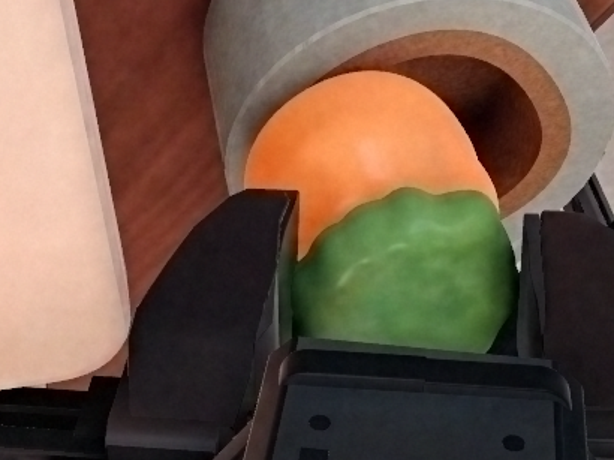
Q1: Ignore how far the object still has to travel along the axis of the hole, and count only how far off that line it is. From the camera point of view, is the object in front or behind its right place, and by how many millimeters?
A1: In front, 6.1 mm
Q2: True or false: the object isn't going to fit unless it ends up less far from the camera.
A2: False
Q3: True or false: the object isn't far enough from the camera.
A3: True
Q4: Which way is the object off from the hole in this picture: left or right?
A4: left
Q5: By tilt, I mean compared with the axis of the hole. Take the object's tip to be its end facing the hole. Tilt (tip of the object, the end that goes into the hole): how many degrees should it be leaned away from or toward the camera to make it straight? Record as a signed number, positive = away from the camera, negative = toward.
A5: -21°
